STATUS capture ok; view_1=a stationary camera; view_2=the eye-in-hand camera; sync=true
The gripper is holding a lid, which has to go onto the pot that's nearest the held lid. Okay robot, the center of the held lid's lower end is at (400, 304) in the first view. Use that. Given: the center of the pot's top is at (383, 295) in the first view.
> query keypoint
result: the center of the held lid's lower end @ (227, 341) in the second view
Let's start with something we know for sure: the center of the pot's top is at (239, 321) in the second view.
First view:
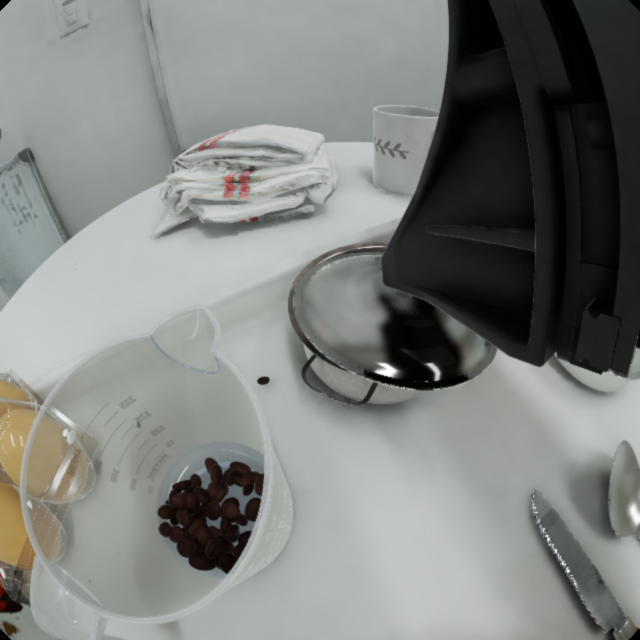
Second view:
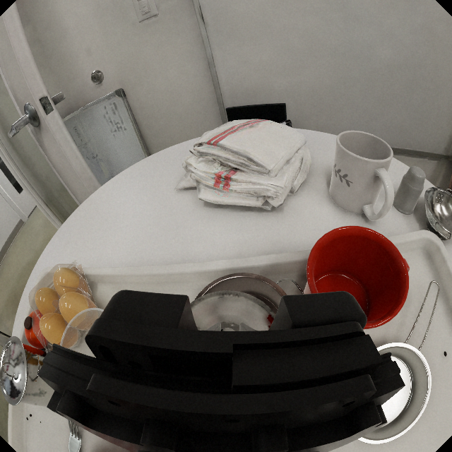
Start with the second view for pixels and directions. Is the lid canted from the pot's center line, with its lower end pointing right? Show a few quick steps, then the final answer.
Lower end at (227, 341)
10 mm back along its center line: (227, 338)
If it were straight, that would be at (224, 339)
The difference has a component of 2.4 px right
At about 1.3 px/mm, that's 2.4 / 1.3 = 1.8 mm
Its top leans asin(1.8 / 10) = 10° that way, so its lower end points left
So: No
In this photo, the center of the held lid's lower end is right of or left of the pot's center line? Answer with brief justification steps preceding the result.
Lower end at (227, 341), pot at (239, 321)
Gap along the axis ≈ 15.2 mm
Pushed straight on, it lands at (230, 343)
Its miss has a component of 9.2 px left
Scale that way ≈ 1.13 px/mm
Offset = 9.2 / 1.13 = 8.1 mm
So: Left
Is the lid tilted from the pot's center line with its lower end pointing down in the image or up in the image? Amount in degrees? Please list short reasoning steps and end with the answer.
Lower end at (227, 341)
10 mm back along its center line: (227, 338)
If it were straight, that would be at (224, 339)
The difference has a component of 0.7 px up in the image
At about 1.25 px/mm, that's 0.7 / 1.25 = 0.6 mm
Its top leans asin(0.6 / 10) = 3° that way, so its lower end points down in the image
So: Down, 3°
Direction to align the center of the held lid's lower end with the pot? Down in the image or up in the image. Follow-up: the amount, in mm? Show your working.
Lower end at (227, 341), pot at (239, 321)
Gap along the axis ≈ 15.2 mm
Pushed straight on, it lands at (230, 343)
Its miss has a component of 22.1 px down in the image
Scale that way ≈ 1.08 px/mm
Offset = 22.1 / 1.08 = 20.5 mm
So: Up, 20.5 mm
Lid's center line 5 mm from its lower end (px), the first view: (403, 295)
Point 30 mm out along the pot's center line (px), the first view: (387, 248)
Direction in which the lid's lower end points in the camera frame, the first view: [-0.06, 0.76, 0.65]
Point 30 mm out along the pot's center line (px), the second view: (234, 311)
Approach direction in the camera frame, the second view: [0.19, 0.63, 0.75]
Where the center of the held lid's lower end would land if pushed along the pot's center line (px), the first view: (396, 327)
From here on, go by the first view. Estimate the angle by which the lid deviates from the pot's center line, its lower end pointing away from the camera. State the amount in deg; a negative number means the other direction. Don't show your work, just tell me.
-10
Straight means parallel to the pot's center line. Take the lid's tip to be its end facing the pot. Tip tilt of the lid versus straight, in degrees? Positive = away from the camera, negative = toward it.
-10°
